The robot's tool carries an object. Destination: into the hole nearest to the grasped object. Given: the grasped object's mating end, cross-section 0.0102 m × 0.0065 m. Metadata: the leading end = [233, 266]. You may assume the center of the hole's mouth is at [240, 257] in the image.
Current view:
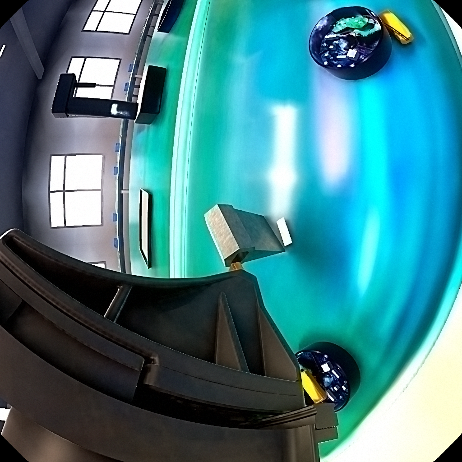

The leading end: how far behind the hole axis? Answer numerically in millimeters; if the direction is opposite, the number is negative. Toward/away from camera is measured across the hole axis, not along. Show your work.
Leading end at [233, 266], hole at [240, 257]
Gap along the axis ≈ 3.3 mm
Pushed straight in, it lands at [231, 261]
Its miss has a component of 0.0 px away from the viewer
Scale that way ≈ 0.64 px/mm
Offset = 0.0 / 0.64 = 0.0 mm
So: 0.0
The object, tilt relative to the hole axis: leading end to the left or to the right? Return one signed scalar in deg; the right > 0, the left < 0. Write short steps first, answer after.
Leading end at [233, 266]
10 mm back along its center line: [240, 278]
If it were straight, that would be at [239, 279]
The difference has a component of 1.6 px to the right
At about 1.62 px/mm, that's 1.6 / 1.62 = 1.0 mm
Its rear end leans asin(1.0 / 10) = 6° that way, so its leading end points to the left
So: -6
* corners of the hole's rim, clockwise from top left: [238, 252], [250, 251], [241, 262], [230, 263]
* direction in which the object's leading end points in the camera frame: [-0.47, -0.71, 0.53]
